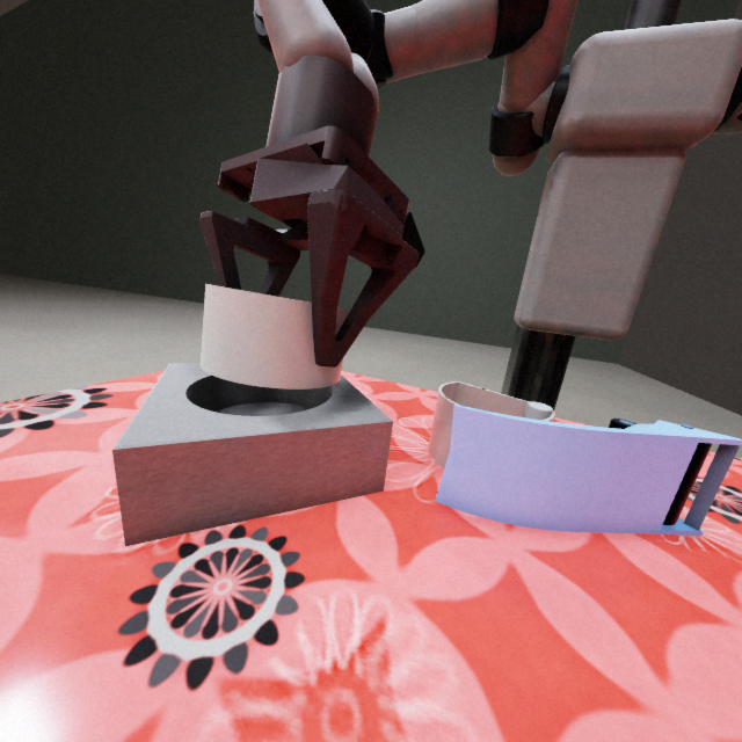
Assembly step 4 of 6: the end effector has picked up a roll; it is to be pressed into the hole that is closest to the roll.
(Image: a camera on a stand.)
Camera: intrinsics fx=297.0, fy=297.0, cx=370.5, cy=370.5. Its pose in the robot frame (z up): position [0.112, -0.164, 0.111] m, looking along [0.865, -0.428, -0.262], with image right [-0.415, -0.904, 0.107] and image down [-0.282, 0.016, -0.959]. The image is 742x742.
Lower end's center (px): (275, 369)
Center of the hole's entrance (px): (265, 387)
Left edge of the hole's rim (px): (187, 387)
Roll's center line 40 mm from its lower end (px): (282, 305)
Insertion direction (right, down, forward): [-0.11, 0.96, 0.26]
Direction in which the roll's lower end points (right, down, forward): [-0.17, 0.97, 0.19]
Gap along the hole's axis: 10.9 mm
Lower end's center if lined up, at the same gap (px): (265, 371)
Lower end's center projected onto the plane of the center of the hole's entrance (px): (274, 385)
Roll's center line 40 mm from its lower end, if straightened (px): (276, 305)
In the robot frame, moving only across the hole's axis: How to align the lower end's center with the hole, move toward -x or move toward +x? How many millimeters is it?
-x, 3.0 mm
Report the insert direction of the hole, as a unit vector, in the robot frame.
[0.00, 0.00, -1.00]
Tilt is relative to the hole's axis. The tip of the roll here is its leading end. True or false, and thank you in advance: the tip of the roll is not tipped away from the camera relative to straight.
True
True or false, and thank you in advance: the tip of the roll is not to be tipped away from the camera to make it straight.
False
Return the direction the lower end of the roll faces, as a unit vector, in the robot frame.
[-0.04, 0.09, -1.00]
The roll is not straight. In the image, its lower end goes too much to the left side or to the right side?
left
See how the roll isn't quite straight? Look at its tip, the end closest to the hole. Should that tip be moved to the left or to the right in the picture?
Right
